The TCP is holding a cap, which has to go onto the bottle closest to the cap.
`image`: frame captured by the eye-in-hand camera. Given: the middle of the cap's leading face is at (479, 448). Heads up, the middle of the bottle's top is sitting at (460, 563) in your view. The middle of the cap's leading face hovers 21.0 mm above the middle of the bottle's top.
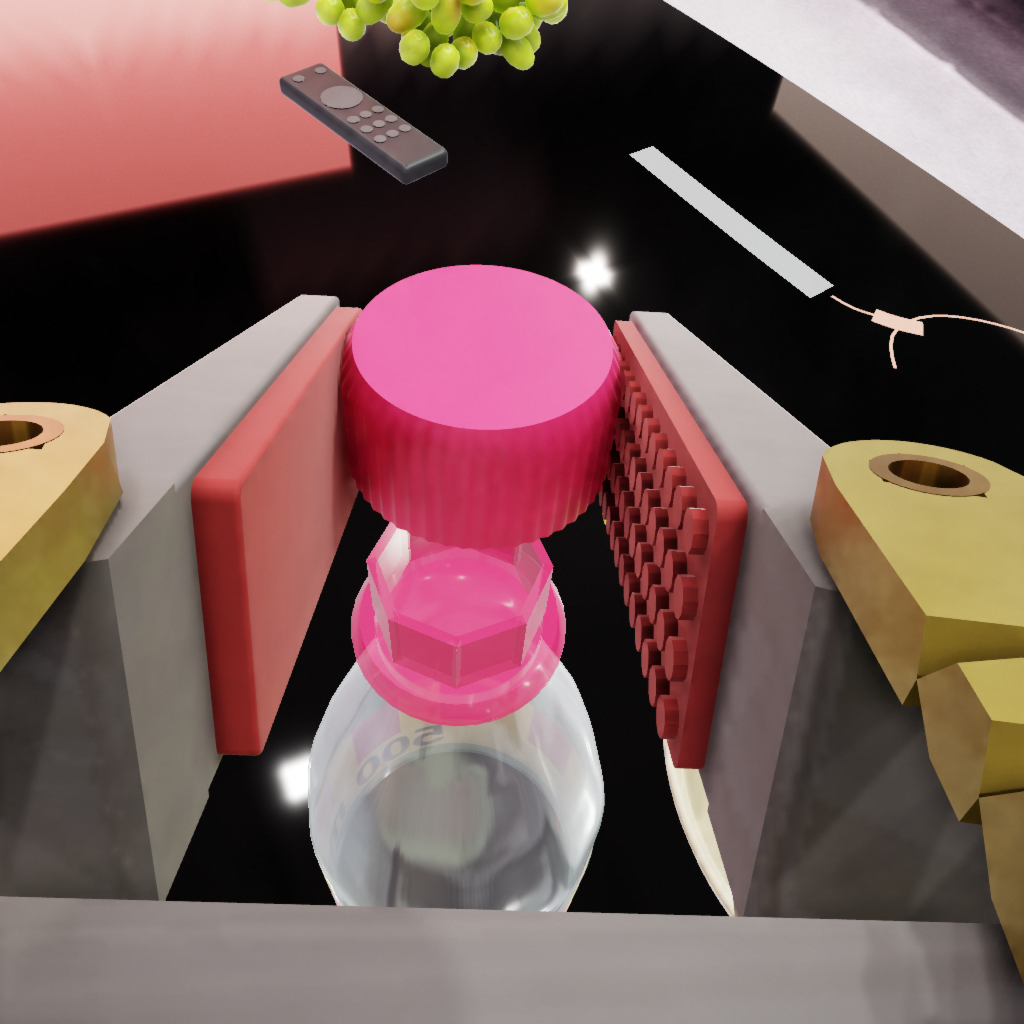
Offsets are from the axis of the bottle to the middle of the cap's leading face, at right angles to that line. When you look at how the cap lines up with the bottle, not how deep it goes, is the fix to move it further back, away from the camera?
No

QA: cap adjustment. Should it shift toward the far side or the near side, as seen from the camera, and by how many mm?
Near side, 3 mm

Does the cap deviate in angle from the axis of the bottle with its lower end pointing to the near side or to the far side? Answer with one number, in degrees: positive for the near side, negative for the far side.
+5.0

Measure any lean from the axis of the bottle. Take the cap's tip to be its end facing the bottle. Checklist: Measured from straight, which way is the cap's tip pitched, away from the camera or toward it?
The tip is pitched 5.0° toward the camera.

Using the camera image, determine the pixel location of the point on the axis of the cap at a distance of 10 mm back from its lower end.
(481, 383)

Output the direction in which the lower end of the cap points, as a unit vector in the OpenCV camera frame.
[-0.06, 0.66, 0.75]

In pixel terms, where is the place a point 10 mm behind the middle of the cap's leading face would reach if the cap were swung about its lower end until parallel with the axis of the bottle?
(481, 389)

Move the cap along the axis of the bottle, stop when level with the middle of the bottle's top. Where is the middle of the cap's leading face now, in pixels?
(475, 547)

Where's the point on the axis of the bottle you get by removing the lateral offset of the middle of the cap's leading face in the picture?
(462, 464)

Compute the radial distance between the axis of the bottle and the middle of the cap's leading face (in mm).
3
